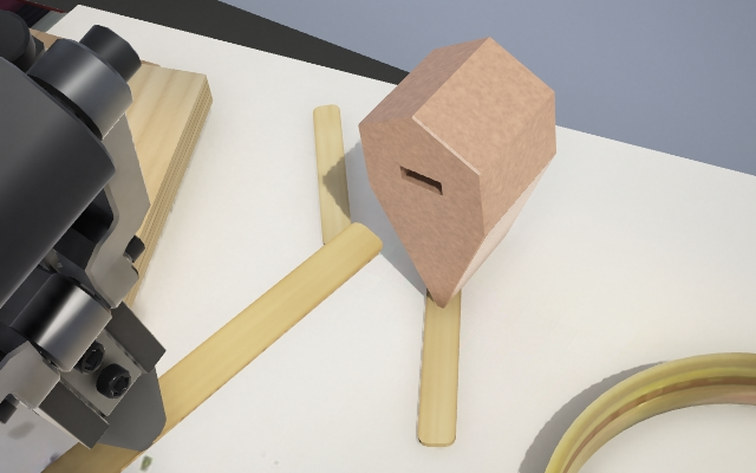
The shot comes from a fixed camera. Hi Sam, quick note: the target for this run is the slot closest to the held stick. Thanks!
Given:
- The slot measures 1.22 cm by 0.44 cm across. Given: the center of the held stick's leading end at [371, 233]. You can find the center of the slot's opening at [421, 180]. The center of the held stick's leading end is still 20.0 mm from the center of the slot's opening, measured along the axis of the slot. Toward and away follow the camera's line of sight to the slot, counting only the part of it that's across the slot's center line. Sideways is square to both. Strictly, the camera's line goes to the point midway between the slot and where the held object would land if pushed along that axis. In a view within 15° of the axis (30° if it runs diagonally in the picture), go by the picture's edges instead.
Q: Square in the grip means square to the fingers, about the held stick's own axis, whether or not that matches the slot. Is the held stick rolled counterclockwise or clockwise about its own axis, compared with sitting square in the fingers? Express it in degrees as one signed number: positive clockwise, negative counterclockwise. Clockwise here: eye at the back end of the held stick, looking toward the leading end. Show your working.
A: Across its leading end, its midline runs from [357, 221] to [385, 246]
Square in the fingers, that would run from [356, 226] to [386, 241]
So it's rolled about 19° clockwise
So: 19
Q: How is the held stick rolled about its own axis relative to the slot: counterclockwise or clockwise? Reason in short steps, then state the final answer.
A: Across its leading end, its midline runs from [357, 221] to [385, 246]
Matched to the slot, that would run from [356, 226] to [386, 240]
So it's rolled about 22° clockwise
So: Clockwise
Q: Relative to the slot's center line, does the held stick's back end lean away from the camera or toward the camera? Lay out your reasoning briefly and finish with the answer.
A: If it were straight, the held stick would be seen about 61° from end-on
It's seen about 53° from end-on
Its back end leans 61 - 53 = 8° toward the camera, so its leading end points away from the camera
So: Toward
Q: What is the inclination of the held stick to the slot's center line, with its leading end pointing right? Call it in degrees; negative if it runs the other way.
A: 6
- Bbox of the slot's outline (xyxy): [399, 165, 442, 195]
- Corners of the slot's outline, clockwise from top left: [399, 165], [441, 182], [442, 195], [401, 178]
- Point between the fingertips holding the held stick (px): [144, 431]
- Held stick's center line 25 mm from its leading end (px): [300, 291]
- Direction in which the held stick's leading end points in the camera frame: [0.61, -0.51, 0.61]
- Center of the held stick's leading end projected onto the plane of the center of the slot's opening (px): [420, 180]
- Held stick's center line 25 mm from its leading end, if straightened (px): [304, 306]
